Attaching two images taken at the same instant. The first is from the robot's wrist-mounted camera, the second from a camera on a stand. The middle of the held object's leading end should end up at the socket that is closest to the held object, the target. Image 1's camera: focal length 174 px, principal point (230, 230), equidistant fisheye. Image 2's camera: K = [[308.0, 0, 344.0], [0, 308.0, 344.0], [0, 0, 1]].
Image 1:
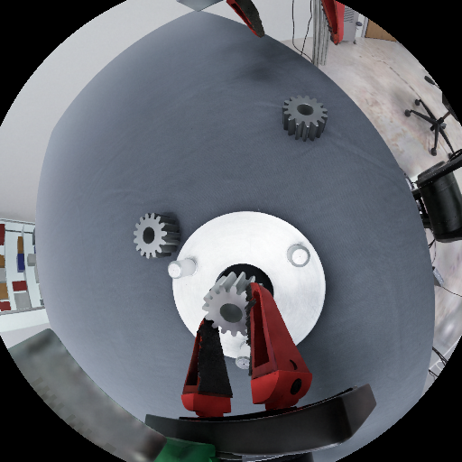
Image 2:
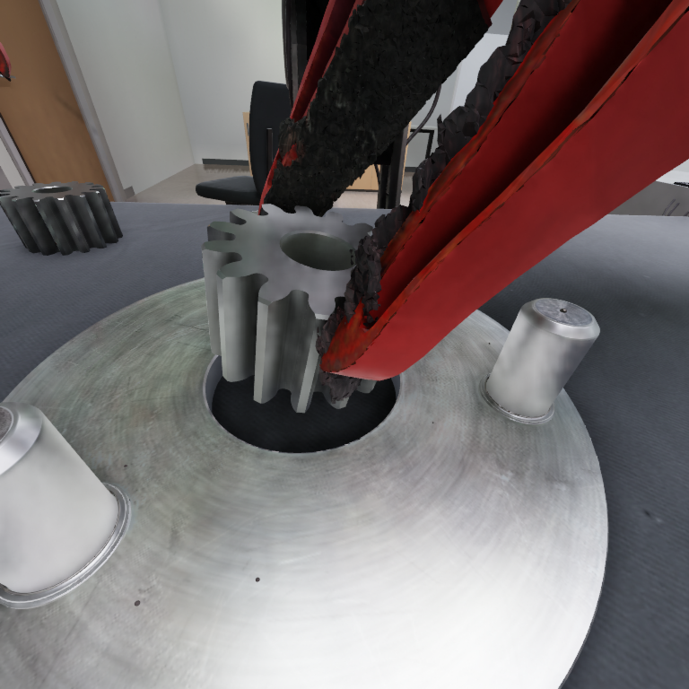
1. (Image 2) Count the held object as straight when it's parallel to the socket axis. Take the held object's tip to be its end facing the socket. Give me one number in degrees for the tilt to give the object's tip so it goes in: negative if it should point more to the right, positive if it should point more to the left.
-9°

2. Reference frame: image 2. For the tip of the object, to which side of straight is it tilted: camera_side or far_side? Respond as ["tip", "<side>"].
["tip", "far_side"]

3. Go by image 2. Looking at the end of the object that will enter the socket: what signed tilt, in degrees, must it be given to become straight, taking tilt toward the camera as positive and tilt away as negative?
7°
